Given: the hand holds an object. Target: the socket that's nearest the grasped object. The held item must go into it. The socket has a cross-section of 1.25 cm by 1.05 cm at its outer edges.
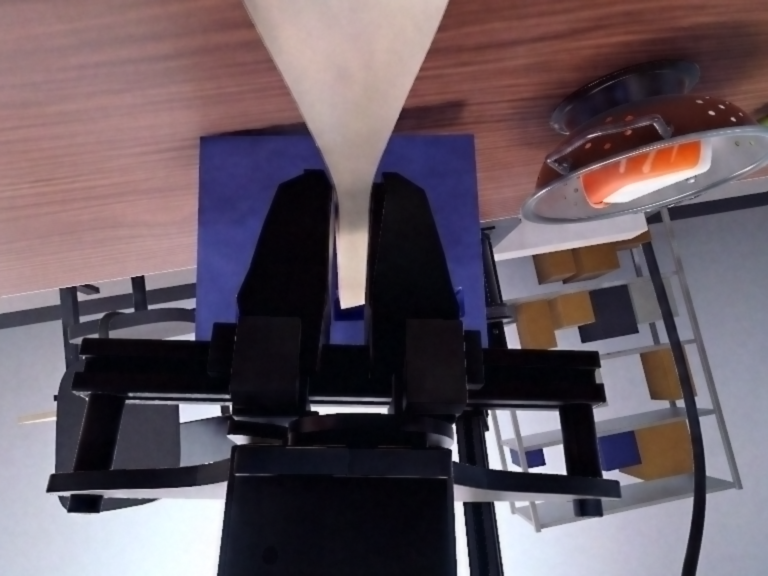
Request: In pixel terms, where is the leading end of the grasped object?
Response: (351, 299)

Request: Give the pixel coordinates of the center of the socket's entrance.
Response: (351, 305)

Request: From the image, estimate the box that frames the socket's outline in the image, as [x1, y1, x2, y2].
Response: [332, 289, 370, 321]

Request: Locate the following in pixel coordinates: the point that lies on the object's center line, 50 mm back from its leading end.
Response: (349, 218)

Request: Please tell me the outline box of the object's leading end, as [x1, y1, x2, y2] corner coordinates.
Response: [338, 289, 364, 309]

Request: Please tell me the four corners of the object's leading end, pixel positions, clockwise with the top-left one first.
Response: (338, 293), (361, 289), (364, 306), (341, 309)

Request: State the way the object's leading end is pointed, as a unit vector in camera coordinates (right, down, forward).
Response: [-0.04, 0.40, 0.91]

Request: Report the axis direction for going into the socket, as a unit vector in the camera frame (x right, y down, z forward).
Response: [-0.06, 0.17, 0.98]

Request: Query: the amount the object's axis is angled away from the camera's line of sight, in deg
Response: 22.5°

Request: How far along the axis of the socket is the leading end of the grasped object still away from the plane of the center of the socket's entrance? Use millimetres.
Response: Hard to tell when looking along the axis: probably 0 to 16 mm. A side view would help.

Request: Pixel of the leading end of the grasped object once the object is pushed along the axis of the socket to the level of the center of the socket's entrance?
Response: (351, 305)

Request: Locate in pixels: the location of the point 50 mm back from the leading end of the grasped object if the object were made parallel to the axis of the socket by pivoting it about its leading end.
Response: (351, 266)

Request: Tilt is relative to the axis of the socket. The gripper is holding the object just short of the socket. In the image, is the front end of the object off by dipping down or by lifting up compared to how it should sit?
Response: down

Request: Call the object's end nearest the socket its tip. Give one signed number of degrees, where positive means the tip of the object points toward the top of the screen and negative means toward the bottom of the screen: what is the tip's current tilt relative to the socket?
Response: -13.7

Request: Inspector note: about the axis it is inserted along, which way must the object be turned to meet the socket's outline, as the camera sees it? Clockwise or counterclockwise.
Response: clockwise

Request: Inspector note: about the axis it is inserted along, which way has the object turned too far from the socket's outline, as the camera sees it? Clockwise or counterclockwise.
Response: counterclockwise

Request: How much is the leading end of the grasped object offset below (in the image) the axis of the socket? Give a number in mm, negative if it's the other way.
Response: 0.0

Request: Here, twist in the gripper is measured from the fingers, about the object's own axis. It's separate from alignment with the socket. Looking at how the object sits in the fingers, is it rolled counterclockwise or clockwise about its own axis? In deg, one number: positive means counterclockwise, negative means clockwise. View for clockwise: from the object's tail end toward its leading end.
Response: +10.5
